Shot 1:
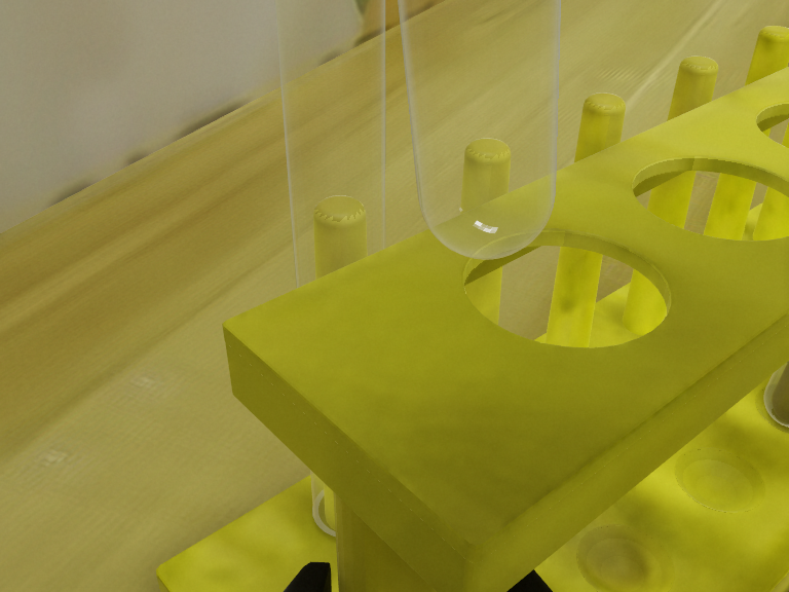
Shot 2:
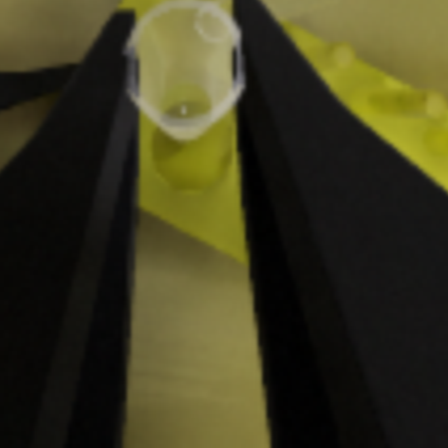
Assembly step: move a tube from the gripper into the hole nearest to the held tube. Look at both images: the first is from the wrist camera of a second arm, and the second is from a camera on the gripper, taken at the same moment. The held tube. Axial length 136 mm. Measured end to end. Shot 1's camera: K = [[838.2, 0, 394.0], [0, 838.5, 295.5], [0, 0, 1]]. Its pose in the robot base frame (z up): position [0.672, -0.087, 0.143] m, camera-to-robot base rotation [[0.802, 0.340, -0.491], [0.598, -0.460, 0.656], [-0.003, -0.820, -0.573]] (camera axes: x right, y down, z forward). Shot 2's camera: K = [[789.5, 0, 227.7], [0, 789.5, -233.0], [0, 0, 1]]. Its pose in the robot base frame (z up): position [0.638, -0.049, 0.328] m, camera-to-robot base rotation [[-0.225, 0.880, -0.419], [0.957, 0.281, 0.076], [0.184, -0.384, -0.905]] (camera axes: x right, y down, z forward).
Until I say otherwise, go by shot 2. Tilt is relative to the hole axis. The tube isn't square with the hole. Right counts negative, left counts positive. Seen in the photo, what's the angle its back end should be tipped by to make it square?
-8°

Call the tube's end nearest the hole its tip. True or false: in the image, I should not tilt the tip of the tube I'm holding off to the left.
False

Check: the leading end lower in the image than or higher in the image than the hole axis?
Higher

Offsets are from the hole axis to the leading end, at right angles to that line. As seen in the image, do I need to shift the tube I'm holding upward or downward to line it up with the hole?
downward

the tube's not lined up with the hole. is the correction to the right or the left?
to the right

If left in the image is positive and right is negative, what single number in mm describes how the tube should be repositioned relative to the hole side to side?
-2.8 mm

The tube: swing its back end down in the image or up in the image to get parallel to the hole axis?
Down

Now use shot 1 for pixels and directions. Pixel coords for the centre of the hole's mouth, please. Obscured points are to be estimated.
(565, 283)

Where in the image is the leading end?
(488, 245)

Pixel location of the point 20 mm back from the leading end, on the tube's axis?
(481, 79)

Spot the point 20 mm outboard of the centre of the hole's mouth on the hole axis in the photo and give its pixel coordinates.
(588, 116)

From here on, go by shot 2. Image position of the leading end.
(185, 111)

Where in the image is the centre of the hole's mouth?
(192, 145)

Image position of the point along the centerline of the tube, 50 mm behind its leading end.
(185, 101)

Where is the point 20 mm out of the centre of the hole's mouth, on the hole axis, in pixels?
(204, 149)

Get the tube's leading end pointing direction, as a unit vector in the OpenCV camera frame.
[-0.05, 0.44, 0.90]

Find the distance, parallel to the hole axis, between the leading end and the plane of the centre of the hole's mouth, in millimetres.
4.6 mm

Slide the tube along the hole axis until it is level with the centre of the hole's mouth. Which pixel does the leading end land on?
(183, 111)

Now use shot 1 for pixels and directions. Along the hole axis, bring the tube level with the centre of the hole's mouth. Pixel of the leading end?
(485, 279)

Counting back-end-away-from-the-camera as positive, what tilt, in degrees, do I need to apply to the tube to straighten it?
7 degrees

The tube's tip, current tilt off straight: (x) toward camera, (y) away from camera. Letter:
y
